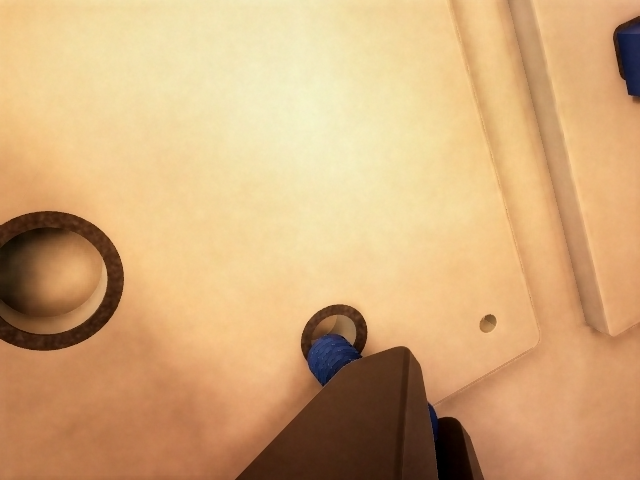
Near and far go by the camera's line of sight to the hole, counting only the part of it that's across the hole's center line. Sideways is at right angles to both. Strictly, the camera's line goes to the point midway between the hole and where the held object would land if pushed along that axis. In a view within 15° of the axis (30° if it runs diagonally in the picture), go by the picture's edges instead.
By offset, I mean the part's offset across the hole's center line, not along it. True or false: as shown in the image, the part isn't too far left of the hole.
False
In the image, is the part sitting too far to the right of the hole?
No
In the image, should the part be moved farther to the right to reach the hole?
Yes
